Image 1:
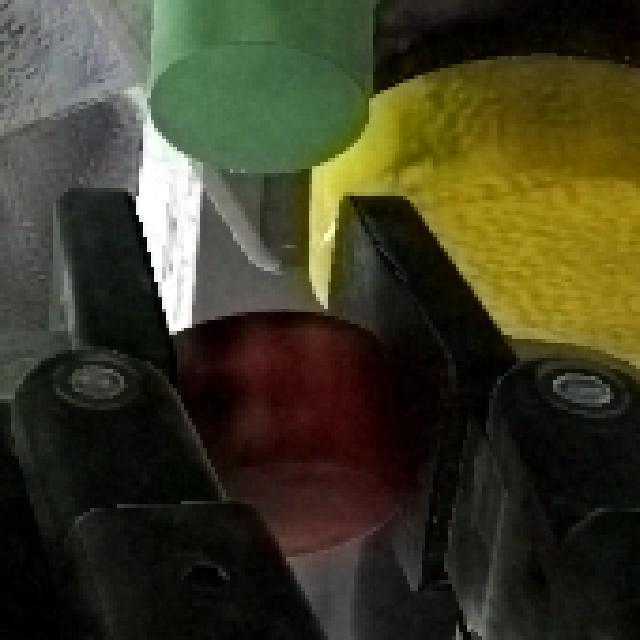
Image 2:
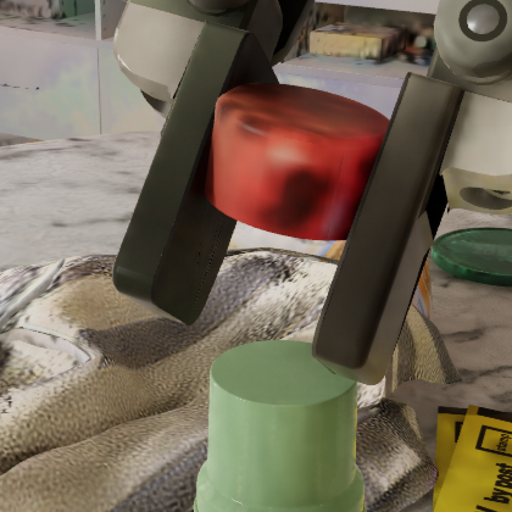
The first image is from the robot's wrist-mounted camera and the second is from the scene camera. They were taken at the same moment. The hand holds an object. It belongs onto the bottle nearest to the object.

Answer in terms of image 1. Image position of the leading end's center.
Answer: [253, 374]
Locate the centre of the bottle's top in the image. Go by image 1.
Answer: [256, 112]
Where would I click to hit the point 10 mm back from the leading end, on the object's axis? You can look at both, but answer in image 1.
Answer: [268, 477]
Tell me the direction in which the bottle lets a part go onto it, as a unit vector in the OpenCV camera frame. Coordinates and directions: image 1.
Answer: [0.14, -0.80, 0.59]
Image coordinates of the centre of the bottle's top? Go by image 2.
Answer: [284, 370]
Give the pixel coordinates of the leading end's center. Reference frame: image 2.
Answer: [291, 204]
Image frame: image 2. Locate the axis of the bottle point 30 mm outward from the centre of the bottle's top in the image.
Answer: [290, 172]
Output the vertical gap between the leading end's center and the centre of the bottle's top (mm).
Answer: 26.8
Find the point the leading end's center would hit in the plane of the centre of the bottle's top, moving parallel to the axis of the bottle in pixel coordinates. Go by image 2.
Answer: [286, 383]
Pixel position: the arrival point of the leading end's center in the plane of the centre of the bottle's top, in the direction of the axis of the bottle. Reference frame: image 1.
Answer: [266, 136]
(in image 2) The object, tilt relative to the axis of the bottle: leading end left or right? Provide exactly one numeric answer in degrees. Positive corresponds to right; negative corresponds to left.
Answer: -9.6
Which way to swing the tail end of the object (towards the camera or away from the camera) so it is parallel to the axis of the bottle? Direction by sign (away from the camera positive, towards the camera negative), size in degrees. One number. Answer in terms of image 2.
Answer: +2.7
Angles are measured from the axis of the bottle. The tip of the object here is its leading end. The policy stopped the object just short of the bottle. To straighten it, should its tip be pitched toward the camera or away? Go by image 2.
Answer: Its tip should be pitched toward the camera.
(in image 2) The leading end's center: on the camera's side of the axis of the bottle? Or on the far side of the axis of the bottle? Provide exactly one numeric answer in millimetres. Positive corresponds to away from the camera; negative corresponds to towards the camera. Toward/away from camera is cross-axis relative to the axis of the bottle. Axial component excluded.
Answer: -4.0
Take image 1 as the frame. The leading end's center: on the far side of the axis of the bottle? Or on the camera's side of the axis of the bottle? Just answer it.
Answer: Far side
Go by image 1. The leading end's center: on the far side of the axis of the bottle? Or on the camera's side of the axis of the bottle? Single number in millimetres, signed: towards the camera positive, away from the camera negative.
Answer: -3.9
